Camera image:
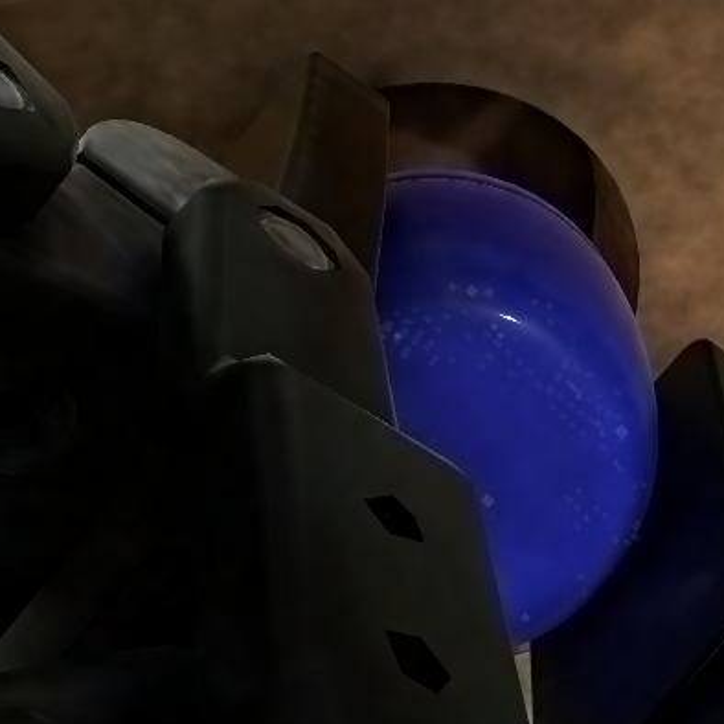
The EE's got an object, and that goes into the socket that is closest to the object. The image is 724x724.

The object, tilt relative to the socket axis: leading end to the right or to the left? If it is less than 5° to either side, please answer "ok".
Right
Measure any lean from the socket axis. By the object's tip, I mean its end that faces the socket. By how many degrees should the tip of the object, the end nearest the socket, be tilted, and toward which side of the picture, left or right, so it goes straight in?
8° to the left
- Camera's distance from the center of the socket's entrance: 17.6 cm
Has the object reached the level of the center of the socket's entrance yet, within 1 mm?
No
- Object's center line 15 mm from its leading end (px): (434, 429)
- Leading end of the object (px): (433, 343)
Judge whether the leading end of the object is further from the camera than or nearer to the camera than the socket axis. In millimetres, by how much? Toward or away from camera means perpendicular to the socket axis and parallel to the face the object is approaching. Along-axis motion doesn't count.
Nearer, 0.1 mm
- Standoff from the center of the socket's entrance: 7.4 mm
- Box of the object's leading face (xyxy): [243, 163, 624, 517]
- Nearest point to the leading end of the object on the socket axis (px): (433, 343)
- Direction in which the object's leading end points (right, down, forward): [0.01, -0.21, 0.98]
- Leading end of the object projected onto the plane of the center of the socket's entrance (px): (416, 299)
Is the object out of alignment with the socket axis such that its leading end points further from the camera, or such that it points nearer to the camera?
Further
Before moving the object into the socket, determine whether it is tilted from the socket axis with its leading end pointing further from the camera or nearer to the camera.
Further
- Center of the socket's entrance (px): (416, 300)
